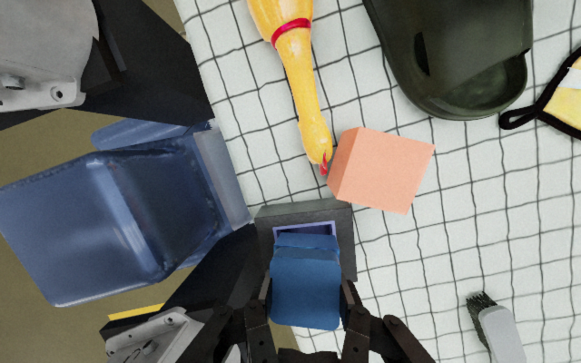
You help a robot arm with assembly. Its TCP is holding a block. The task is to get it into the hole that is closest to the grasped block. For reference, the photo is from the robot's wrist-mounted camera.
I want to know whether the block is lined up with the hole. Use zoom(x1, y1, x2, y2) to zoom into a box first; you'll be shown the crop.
zoom(220, 190, 360, 330)
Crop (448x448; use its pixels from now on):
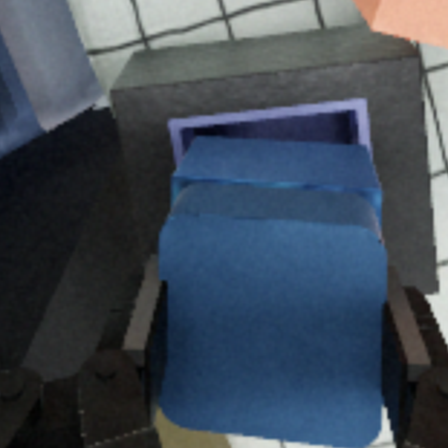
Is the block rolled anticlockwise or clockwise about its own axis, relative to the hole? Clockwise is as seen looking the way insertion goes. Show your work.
Across its leading end, its midline runs from (194, 218) to (366, 231)
Matched to the hole, that would run from (194, 229) to (365, 219)
So it's rolled about 8° clockwise
Answer: Clockwise
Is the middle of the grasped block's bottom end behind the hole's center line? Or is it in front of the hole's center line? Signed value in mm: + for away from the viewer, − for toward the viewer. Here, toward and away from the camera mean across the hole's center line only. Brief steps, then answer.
Leading end at (278, 224), hole at (277, 198)
Gap along the axis ≈ 9.6 mm
Pushed straight in, it lands at (277, 208)
Its miss has a component of 10.1 px away from the viewer
Scale that way ≈ 2.41 px/mm
Offset = 10.1 / 2.41 = 4.2 mm
Answer: 4.2
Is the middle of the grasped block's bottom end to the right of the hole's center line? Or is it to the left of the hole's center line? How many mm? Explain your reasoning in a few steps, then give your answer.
Leading end at (278, 224), hole at (277, 198)
Gap along the axis ≈ 9.6 mm
Pushed straight in, it lands at (277, 208)
Its miss has a component of 1.1 px to the left
Scale that way ≈ 2.69 px/mm
Offset = 1.1 / 2.69 = 0.4 mm
Answer: 0.4 mm left
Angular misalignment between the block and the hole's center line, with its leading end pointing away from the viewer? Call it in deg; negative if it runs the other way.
10
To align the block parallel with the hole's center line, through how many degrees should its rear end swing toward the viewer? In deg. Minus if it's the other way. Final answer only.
-10
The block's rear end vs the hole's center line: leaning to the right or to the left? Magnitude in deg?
4° left
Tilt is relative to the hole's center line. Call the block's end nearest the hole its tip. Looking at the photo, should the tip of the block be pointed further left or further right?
It should be pointed further left.
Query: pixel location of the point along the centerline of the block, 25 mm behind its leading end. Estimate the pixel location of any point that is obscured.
(274, 262)
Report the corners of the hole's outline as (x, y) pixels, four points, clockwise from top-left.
(179, 128), (356, 109), (373, 266), (205, 280)
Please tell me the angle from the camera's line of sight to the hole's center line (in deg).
33
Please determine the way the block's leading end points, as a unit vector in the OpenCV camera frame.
[0.14, -0.04, 0.99]
